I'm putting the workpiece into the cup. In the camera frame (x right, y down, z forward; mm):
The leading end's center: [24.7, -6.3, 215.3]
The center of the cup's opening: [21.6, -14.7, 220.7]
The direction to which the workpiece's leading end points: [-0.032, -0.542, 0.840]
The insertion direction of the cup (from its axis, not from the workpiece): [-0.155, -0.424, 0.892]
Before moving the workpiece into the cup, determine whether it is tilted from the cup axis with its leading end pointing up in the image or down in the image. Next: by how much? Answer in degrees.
Up, 7°
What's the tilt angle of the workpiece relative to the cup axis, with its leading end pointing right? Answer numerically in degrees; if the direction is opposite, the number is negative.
7
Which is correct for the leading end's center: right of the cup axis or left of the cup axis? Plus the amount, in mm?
Right, 1.7 mm
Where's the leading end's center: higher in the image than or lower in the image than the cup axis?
Lower
